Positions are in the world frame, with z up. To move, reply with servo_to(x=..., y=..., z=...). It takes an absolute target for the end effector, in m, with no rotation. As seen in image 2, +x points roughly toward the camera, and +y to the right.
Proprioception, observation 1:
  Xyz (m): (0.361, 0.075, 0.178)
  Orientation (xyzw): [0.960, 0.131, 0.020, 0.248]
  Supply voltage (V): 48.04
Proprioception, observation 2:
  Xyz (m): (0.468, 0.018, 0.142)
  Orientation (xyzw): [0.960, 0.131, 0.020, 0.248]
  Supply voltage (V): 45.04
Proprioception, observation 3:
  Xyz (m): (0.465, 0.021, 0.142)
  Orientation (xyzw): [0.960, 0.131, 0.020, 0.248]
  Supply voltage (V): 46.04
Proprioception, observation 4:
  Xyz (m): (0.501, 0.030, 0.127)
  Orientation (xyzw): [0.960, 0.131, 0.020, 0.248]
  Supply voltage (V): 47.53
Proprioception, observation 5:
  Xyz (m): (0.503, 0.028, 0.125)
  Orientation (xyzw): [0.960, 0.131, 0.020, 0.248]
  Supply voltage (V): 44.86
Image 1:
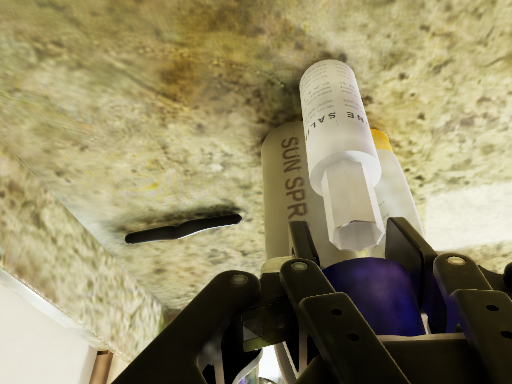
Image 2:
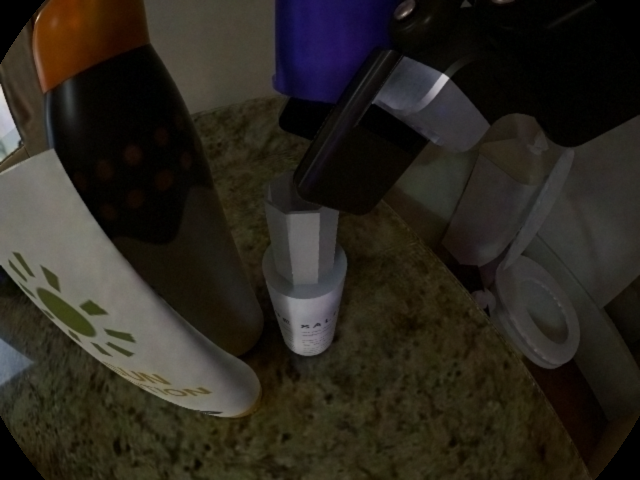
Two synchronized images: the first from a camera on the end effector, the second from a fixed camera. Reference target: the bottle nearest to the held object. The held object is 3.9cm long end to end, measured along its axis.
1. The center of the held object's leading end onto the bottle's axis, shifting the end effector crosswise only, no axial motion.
servo_to(x=0.511, y=0.018, z=0.125)
